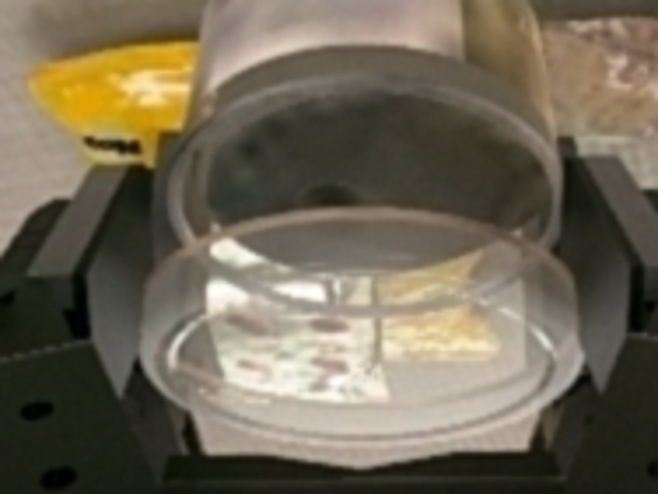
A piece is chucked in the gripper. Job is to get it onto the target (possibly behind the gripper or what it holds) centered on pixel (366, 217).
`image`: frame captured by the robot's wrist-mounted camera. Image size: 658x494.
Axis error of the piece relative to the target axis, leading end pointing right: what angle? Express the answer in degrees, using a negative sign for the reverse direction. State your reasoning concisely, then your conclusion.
Leading end at (361, 319)
10 mm back along its center line: (361, 387)
If it were straight, that would be at (360, 384)
The difference has a component of 0.8 px right
At about 7.29 px/mm, that's 0.8 / 7.29 = 0.1 mm
Its rear end leans asin(0.1 / 10) = 1° that way, so its leading end points left
So: -1
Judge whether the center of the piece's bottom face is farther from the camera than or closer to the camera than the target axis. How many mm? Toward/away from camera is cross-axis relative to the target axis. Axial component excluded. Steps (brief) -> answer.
Leading end at (361, 319), target at (366, 217)
Gap along the axis ≈ 13.1 mm
Pushed straight on, it lands at (362, 242)
Its miss has a component of 24.8 px farther from the camera
Scale that way ≈ 3.88 px/mm
Offset = 24.8 / 3.88 = 6.4 mm
So: farther, 6.4 mm
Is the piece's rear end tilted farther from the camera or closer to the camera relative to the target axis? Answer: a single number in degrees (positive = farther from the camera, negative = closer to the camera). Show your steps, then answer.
Leading end at (361, 319)
10 mm back along its center line: (361, 387)
If it were straight, that would be at (360, 384)
The difference has a component of 3.2 px farther from the camera
At about 3.5 px/mm, that's 3.2 / 3.5 = 0.9 mm
Its rear end leans asin(0.9 / 10) = 5° that way, so its leading end points closer to the camera
So: 5
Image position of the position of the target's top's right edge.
(569, 220)
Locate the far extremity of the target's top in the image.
(365, 322)
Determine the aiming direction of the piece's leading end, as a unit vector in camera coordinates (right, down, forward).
[0.01, -0.78, 0.63]
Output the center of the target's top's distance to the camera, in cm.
16.7 cm
